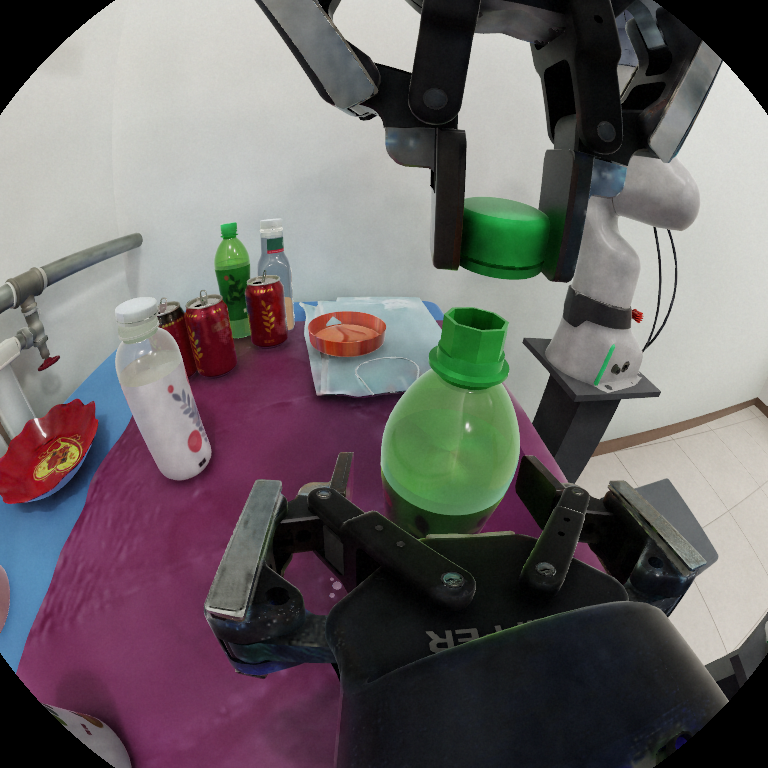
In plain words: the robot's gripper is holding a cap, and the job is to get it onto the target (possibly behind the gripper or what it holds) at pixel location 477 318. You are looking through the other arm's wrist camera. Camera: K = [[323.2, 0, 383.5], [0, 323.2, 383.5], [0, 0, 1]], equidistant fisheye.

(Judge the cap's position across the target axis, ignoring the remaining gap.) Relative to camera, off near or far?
Near

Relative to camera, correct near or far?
Far

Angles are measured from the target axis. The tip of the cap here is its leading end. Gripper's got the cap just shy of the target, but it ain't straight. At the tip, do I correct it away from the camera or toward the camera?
Toward

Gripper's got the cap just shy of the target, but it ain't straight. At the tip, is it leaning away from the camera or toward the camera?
Away

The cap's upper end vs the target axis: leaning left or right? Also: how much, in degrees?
left, 0.8°
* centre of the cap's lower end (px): [496, 257]
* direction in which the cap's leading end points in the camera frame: [0.06, 0.68, 0.73]
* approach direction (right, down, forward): [-0.04, 0.83, 0.55]
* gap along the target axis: 24.7 mm
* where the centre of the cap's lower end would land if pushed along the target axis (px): [484, 328]
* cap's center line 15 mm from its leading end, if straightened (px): [502, 210]
